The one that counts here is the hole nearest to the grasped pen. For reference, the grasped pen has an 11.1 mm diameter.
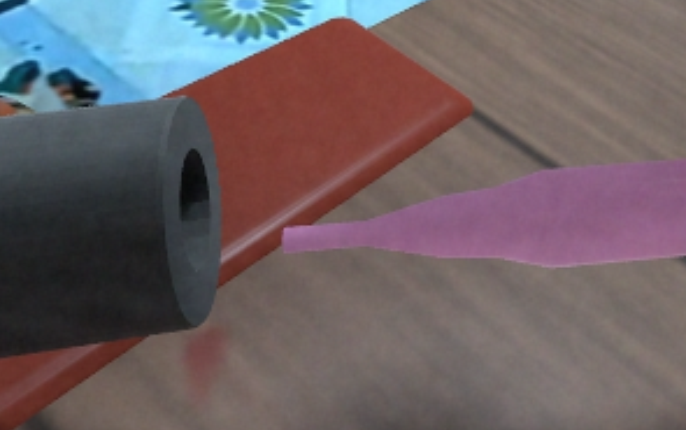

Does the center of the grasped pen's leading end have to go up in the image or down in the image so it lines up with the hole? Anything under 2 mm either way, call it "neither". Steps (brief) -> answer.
Leading end at x=284, y=240, hole at x=196, y=208
Gap along the axis ≈ 8.9 mm
Pushed straight in, it lands at x=202, y=251
Its miss has a component of 44.3 px down in the image
Scale that way ≈ 9.3 px/mm
Offset = 44.3 / 9.3 = 4.8 mm
Final answer: Up

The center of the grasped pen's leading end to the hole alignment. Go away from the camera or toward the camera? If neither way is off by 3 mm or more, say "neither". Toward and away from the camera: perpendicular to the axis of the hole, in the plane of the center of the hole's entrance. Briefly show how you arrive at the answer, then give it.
Leading end at x=284, y=240, hole at x=196, y=208
Gap along the axis ≈ 8.9 mm
Pushed straight in, it lands at x=202, y=251
Its miss has a component of 5.0 px away from the camera
Scale that way ≈ 2.3 px/mm
Offset = 5.0 / 2.3 = 2.2 mm
Final answer: neither

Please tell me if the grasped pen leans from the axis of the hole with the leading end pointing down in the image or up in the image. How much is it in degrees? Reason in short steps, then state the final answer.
Leading end at x=284, y=240
30 mm back along its center line: x=546, y=217
If it were straight, that would be at x=544, y=203
The difference has a component of 13.7 px down in the image
At about 8.78 px/mm, that's 13.7 / 8.78 = 1.6 mm
Its tail end leans asin(1.6 / 30) = 3° that way, so its leading end points up in the image
Final answer: 3° up
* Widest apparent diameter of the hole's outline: 121 px
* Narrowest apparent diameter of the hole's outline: 30 px
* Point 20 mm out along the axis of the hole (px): x=379, y=183
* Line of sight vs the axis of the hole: 76°
